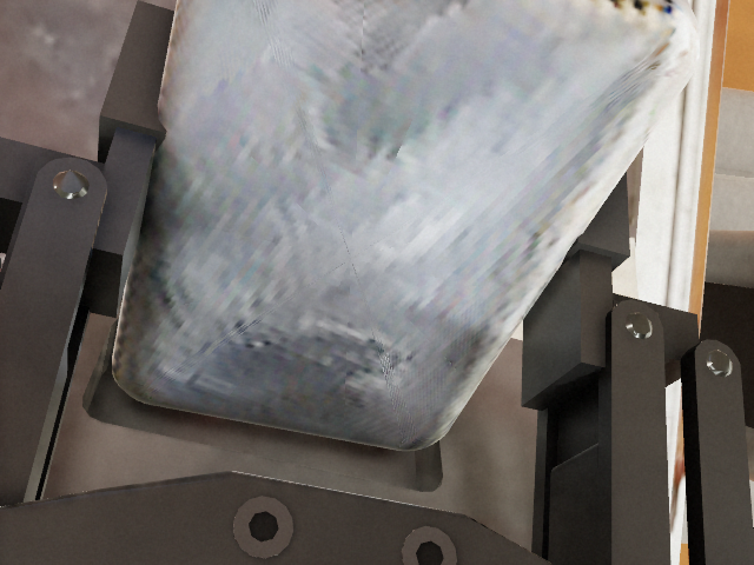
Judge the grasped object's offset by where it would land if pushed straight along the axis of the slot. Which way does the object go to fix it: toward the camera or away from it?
Toward the camera, 1 mm.
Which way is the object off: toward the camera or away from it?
Away from the camera, 1 mm.
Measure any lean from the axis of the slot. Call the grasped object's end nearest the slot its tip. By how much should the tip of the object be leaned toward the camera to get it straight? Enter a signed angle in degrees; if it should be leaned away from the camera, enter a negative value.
13°
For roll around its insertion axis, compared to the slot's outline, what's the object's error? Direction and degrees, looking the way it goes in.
Counterclockwise 2°
